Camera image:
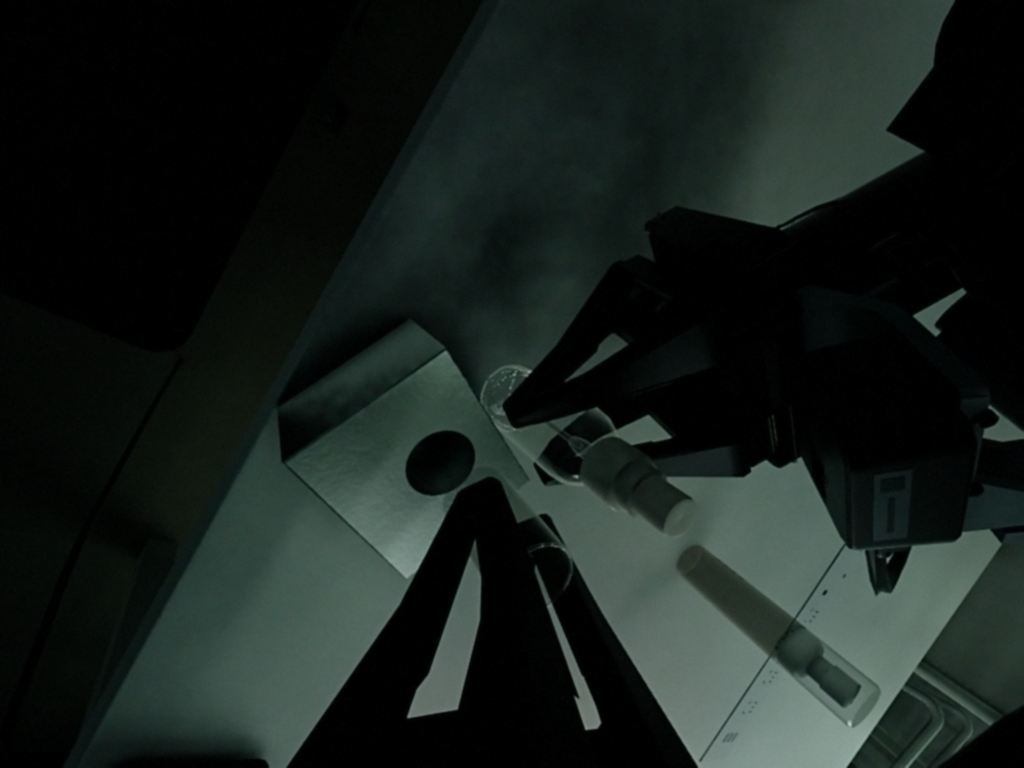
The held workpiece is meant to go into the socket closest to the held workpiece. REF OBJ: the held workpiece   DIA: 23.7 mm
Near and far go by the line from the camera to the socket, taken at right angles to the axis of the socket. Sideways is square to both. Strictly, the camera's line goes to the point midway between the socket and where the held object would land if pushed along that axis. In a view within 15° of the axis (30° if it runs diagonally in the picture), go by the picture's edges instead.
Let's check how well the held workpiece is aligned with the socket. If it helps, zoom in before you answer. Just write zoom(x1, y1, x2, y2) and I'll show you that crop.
zoom(400, 380, 550, 530)
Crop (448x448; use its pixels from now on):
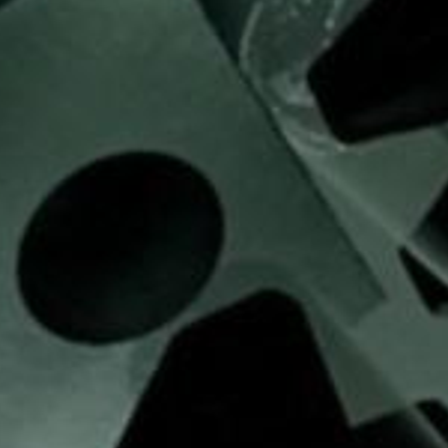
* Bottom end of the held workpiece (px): (229, 355)
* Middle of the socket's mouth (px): (123, 250)
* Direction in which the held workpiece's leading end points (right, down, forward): [-0.45, -0.32, 0.84]
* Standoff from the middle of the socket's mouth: 24 mm
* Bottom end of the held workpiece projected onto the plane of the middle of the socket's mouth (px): (154, 251)

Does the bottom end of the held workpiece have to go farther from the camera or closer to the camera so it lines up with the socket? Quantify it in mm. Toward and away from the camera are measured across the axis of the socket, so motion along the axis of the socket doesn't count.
Closer, 3 mm

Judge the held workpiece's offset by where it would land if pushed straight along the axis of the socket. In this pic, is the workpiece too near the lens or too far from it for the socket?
Too far
